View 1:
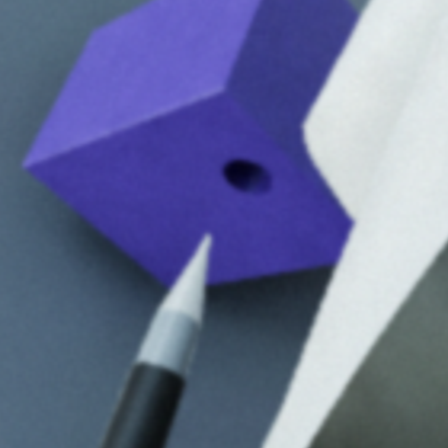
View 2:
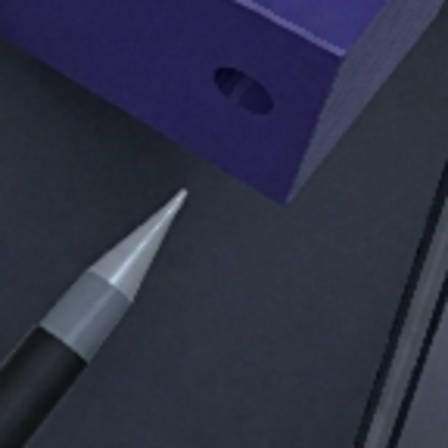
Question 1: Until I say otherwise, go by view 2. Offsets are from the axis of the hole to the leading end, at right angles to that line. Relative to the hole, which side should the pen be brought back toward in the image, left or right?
Left

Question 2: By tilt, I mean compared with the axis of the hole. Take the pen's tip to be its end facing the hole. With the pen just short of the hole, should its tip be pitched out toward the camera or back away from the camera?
Back away from the camera

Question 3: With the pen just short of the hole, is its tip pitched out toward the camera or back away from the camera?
Out toward the camera

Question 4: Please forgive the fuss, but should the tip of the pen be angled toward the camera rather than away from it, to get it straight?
No

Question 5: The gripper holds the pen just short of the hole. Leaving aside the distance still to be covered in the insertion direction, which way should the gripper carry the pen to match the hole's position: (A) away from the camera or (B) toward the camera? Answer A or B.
A

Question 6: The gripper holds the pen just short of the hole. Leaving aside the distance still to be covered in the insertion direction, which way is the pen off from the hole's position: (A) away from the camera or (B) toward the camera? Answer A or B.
B

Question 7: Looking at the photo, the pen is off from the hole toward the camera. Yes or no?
Yes
